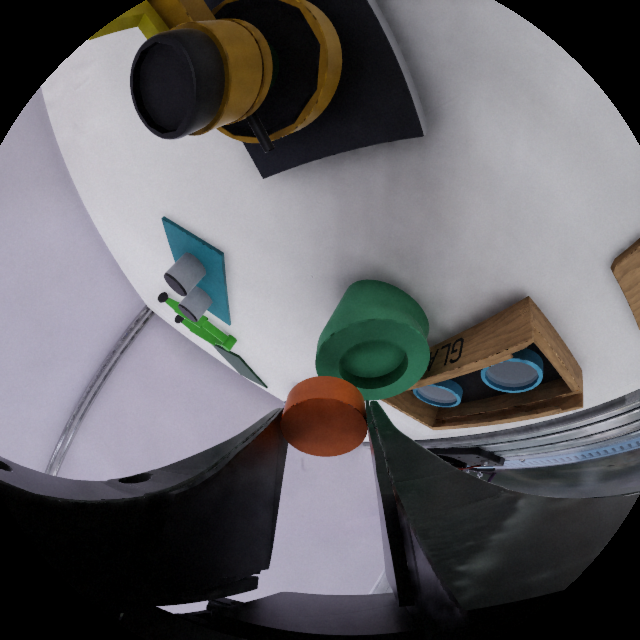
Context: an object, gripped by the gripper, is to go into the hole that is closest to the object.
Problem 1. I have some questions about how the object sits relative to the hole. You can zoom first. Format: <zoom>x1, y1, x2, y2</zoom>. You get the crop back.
<zoom>200, 200, 450, 450</zoom>
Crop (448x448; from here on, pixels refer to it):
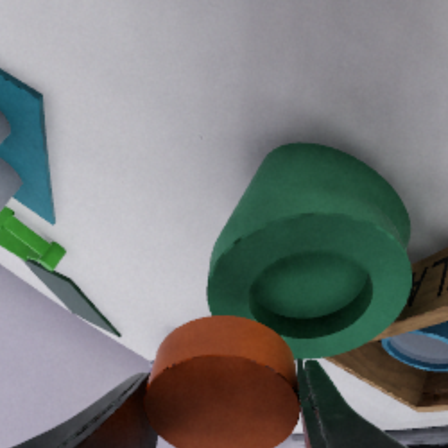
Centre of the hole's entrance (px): [311, 299]
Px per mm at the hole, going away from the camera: 2.3
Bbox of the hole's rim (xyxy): [248, 251, 373, 338]
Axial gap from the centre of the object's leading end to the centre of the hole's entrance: 27.3 mm
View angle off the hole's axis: 47°
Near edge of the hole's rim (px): [313, 250]
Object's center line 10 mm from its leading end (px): [222, 399]
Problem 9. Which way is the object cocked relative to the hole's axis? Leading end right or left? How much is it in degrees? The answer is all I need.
Left, 1°
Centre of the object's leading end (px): [224, 372]
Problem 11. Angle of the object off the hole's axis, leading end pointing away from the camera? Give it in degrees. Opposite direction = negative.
14
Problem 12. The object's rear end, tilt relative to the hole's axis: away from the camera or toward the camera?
Toward
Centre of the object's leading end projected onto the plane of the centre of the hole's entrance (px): [229, 296]
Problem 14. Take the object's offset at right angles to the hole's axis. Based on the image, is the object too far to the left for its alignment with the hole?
Yes
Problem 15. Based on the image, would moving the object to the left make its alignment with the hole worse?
Yes
